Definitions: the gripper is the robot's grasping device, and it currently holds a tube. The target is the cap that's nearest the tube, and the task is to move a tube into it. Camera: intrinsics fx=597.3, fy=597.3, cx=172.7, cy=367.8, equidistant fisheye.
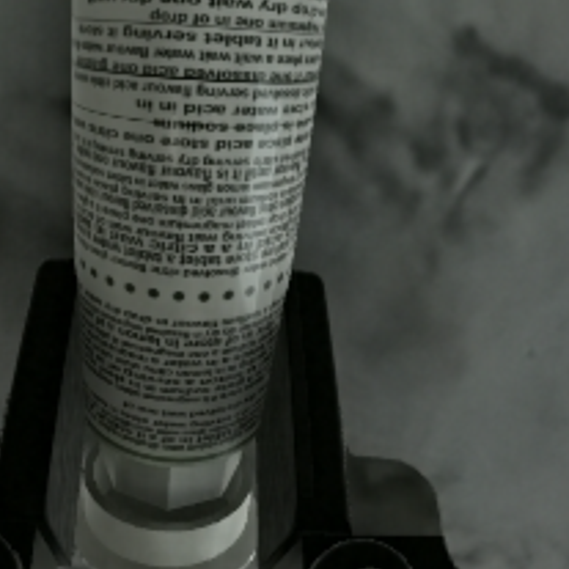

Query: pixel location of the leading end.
(170, 457)
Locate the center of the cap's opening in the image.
(168, 469)
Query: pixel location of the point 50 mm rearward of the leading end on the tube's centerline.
(189, 164)
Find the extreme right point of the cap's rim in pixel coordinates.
(242, 472)
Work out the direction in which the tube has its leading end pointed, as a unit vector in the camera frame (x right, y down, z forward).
[-0.05, 0.81, 0.59]
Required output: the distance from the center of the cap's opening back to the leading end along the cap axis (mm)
1.3 mm
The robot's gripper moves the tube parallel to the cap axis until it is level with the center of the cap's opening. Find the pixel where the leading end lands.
(169, 463)
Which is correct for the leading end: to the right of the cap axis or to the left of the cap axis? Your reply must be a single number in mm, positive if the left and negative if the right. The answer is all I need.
-0.2
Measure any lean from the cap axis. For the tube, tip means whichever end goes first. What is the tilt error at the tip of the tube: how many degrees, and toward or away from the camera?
4.2° away from the camera
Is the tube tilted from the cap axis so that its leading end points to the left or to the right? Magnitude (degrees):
Left, 0.5°
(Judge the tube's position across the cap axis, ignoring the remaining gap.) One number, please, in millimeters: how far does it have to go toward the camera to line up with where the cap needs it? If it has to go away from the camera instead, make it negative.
+1.6 mm
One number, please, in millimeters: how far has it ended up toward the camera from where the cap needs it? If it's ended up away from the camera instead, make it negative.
-1.6 mm
